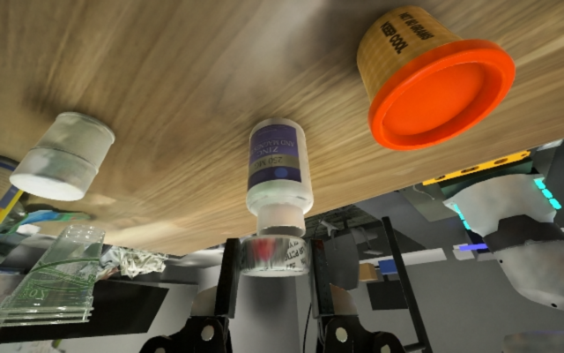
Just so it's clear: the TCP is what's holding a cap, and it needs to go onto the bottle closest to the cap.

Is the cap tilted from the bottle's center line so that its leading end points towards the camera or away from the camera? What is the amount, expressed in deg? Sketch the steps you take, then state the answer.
If it were straight, the cap would be seen about 74° from end-on
It's seen about 78° from end-on
Its rear end leans 78 - 74 = 4° away from the camera, so its leading end points towards the camera
=> 4° towards
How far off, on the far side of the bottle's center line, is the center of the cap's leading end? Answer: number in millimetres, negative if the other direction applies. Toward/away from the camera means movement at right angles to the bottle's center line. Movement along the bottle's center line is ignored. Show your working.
Leading end at (273, 241), bottle at (281, 233)
Gap along the axis ≈ 5.1 mm
Pushed straight on, it lands at (273, 233)
Its miss has a component of 0.8 px towards the camera
Scale that way ≈ 0.51 px/mm
Offset = 0.8 / 0.51 = 1.6 mm
=> -1.6
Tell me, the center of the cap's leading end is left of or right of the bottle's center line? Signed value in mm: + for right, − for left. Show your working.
Leading end at (273, 241), bottle at (281, 233)
Gap along the axis ≈ 5.1 mm
Pushed straight on, it lands at (273, 233)
Its miss has a component of 7.6 px left
Scale that way ≈ 1.6 px/mm
Offset = 7.6 / 1.6 = 4.7 mm
=> -4.7
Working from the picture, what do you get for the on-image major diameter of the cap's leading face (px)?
64
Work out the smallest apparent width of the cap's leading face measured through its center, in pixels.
14
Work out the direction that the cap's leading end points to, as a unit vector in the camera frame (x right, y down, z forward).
[-0.02, -0.87, 0.49]
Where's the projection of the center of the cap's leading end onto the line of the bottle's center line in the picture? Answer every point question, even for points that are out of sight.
(281, 242)
